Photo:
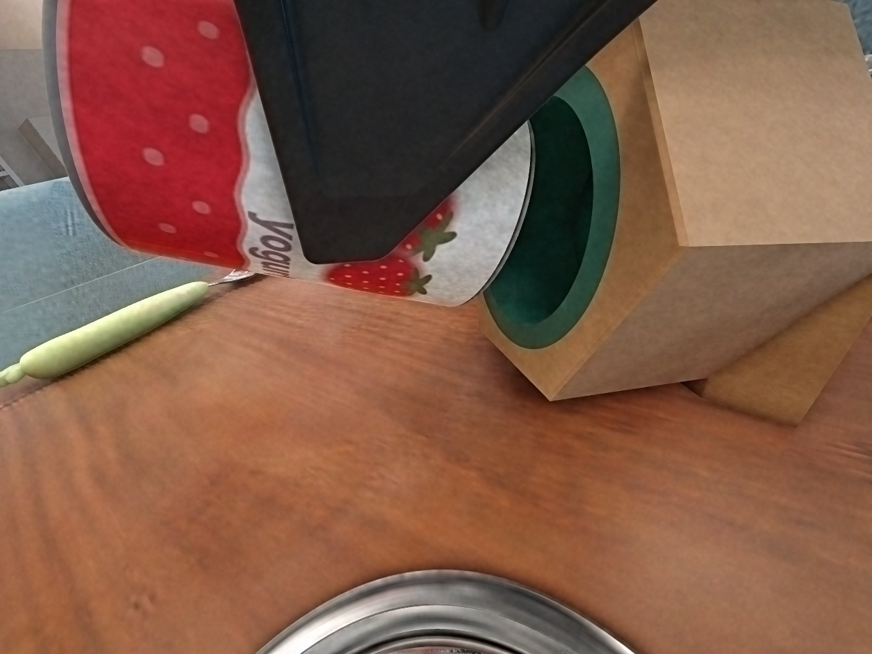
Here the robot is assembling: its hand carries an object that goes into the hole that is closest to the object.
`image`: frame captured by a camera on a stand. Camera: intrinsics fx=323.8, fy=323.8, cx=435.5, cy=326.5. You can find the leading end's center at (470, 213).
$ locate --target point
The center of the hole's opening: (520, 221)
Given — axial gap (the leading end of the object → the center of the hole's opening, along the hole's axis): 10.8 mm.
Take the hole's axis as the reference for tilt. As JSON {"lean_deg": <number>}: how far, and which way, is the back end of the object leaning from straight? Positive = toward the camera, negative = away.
{"lean_deg": 6.7}
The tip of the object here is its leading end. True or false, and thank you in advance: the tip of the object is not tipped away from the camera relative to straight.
False
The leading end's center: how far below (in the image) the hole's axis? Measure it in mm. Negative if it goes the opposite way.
-1.9
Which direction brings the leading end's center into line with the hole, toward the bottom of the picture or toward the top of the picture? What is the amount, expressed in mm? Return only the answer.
down, 1.9 mm
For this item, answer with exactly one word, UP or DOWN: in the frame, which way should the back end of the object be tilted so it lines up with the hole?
DOWN
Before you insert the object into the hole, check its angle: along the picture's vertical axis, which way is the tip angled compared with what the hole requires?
Down
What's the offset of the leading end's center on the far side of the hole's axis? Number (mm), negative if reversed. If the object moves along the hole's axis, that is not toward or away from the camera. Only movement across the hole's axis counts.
4.1
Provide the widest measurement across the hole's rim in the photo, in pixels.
232 px
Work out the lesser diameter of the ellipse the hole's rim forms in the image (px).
109 px
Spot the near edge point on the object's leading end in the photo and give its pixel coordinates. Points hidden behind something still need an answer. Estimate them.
(526, 215)
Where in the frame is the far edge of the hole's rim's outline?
(481, 221)
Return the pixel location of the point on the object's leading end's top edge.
(497, 110)
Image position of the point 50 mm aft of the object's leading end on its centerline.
(223, 134)
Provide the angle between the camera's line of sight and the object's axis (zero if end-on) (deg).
64.7°
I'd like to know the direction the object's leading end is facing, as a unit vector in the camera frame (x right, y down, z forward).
[0.91, 0.13, 0.40]
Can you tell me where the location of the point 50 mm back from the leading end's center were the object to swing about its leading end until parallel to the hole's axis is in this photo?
(235, 213)
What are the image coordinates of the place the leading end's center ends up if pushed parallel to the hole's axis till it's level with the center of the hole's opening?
(512, 213)
